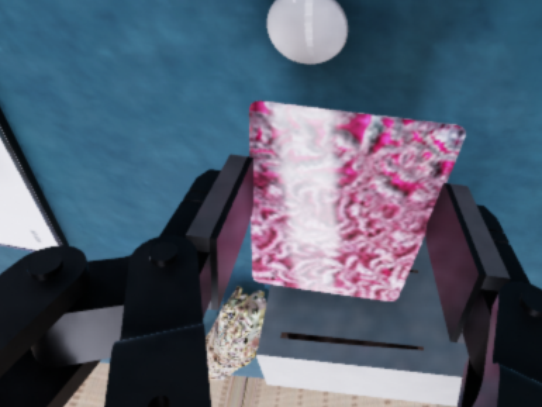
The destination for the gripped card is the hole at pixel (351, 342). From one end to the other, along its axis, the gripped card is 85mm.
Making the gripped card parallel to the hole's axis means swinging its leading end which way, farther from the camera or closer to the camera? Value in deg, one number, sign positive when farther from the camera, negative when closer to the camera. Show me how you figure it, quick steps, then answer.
Leading end at (324, 291)
50 mm back along its center line: (341, 205)
If it were straight, that would be at (324, 218)
The difference has a component of 14.7 px farther from the camera
At about 2.72 px/mm, that's 14.7 / 2.72 = 5.4 mm
Its back end leans asin(5.4 / 50) = 6° that way, so its leading end points closer to the camera
Answer: 6

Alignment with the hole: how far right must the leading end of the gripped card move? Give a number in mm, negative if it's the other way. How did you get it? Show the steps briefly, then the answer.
Leading end at (324, 291), hole at (351, 342)
Gap along the axis ≈ 34.1 mm
Pushed straight in, it lands at (324, 325)
Its miss has a component of 28.0 px left
Scale that way ≈ 2.25 px/mm
Offset = 28.0 / 2.25 = 12.4 mm
Answer: 12.4

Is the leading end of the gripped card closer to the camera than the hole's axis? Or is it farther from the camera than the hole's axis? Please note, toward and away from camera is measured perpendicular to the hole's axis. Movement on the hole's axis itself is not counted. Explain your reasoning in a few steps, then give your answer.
Leading end at (324, 291), hole at (351, 342)
Gap along the axis ≈ 34.1 mm
Pushed straight in, it lands at (324, 325)
Its miss has a component of 14.5 px farther from the camera
Scale that way ≈ 2.35 px/mm
Offset = 14.5 / 2.35 = 6.2 mm
Answer: farther

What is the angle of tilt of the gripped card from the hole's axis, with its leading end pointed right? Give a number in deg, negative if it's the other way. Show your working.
Leading end at (324, 291)
50 mm back along its center line: (341, 205)
If it were straight, that would be at (324, 218)
The difference has a component of 15.8 px right
At about 3.28 px/mm, that's 15.8 / 3.28 = 4.8 mm
Its back end leans asin(4.8 / 50) = 6° that way, so its leading end points left
Answer: -6

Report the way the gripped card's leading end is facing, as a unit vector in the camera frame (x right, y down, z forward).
[-0.10, 0.77, 0.63]
